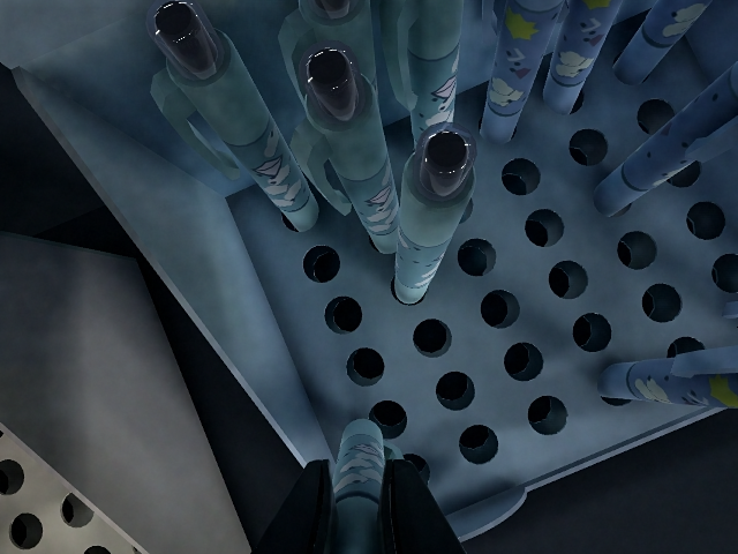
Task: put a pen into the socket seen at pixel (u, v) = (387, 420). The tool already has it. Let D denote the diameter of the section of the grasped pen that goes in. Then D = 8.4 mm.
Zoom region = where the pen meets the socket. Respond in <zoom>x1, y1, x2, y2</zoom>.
<zoom>290, 360, 420, 490</zoom>
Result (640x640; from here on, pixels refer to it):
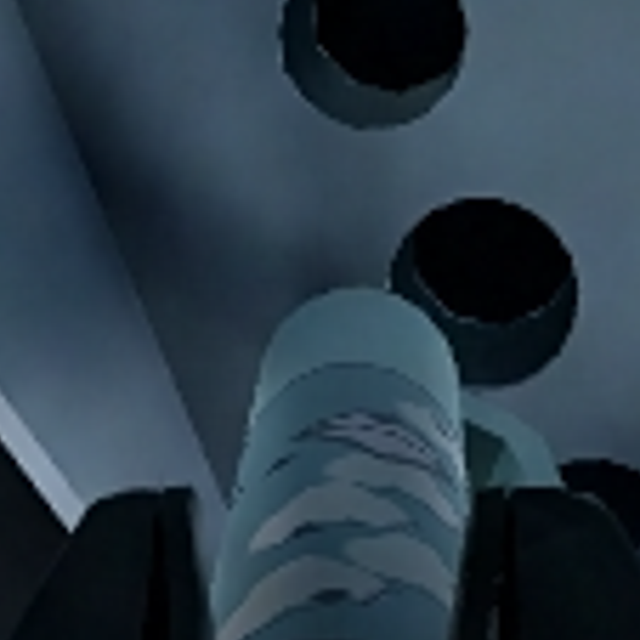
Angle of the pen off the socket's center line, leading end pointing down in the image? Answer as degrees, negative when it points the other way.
1
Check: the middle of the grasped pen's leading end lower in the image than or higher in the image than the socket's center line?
Lower
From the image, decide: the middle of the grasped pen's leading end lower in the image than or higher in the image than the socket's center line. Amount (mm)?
3 mm lower
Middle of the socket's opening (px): (482, 293)
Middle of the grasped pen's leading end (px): (361, 349)
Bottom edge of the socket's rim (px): (482, 391)
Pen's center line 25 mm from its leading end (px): (355, 430)
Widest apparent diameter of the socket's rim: 195 px
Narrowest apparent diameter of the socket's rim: 189 px
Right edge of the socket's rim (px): (579, 295)
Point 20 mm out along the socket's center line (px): (463, 356)
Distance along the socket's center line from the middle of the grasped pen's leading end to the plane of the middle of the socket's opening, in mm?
Can't tell exactly from nearly end-on: about 0 to 12 mm. A look from the side would help.
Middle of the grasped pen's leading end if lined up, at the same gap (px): (481, 297)
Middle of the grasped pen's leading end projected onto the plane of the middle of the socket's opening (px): (362, 346)
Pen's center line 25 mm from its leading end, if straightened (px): (318, 439)
